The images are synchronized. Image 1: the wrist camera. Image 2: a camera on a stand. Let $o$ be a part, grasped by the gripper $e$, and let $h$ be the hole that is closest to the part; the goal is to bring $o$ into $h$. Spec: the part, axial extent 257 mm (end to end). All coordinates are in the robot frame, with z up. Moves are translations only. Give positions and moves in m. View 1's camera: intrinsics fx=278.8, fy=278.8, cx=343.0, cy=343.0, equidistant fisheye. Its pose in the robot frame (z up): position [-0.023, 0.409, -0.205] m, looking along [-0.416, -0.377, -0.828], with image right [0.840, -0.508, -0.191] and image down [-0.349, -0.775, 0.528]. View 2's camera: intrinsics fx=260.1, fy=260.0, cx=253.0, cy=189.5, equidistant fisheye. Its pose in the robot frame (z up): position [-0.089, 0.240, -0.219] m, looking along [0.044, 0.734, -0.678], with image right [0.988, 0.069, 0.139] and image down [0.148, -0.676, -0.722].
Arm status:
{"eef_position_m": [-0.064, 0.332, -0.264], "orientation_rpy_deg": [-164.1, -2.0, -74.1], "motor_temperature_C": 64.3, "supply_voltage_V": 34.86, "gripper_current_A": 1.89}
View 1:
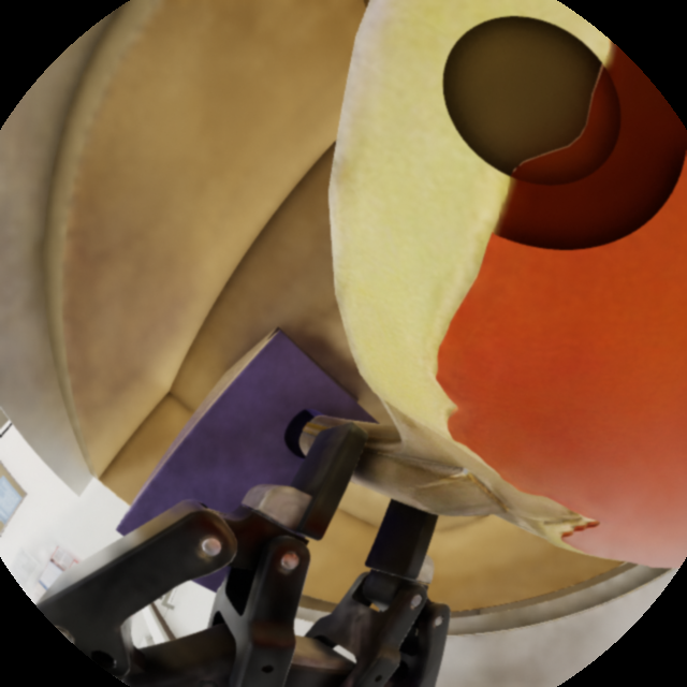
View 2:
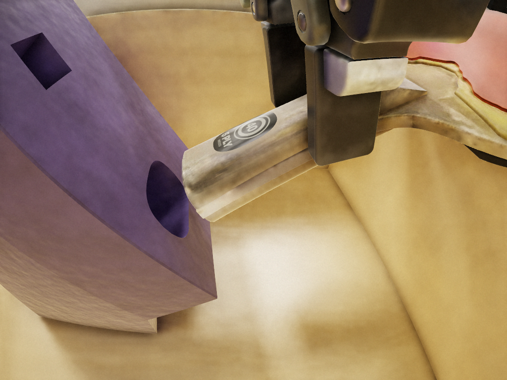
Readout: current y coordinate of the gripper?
0.332
